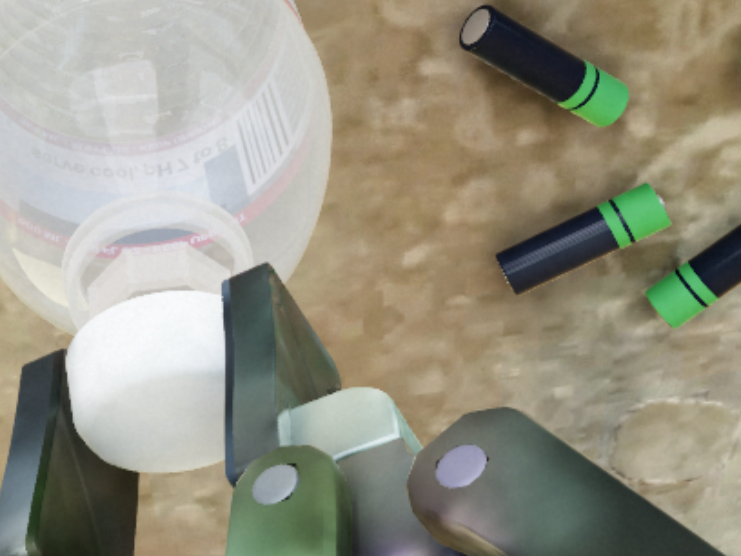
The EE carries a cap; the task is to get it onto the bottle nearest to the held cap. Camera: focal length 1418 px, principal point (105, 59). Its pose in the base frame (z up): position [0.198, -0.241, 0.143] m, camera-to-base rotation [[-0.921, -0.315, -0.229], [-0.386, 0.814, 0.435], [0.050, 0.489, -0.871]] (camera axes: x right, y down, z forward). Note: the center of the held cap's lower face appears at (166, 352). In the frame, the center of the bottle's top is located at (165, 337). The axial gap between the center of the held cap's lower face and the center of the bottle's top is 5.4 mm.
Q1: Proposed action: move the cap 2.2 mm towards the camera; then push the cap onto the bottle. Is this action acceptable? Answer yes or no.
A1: No. That move goes the wrong way. Tilt the cap's tail end 14° towards the camera, pivoting on its leading end. Shift the cap 2.2 mm away from the camera. Then push it straight on.
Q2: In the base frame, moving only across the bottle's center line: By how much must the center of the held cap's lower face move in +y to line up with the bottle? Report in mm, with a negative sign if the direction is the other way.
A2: +1.8
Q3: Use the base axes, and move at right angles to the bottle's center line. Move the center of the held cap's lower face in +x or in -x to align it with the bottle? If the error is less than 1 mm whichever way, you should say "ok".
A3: -x
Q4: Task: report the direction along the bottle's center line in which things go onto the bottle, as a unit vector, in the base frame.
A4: [0.00, 0.00, -1.00]
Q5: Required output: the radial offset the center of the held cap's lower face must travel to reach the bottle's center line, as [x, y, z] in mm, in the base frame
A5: [-1.2, 1.8, 0.0]
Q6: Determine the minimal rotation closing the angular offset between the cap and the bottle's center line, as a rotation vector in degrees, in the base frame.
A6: [12, 9, 0]
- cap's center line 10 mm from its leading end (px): (177, 417)
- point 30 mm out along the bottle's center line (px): (187, 505)
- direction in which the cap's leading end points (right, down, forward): [-0.11, -0.68, 0.72]
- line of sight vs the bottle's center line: 41°
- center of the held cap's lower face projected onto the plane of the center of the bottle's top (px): (162, 325)
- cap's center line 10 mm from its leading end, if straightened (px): (173, 405)
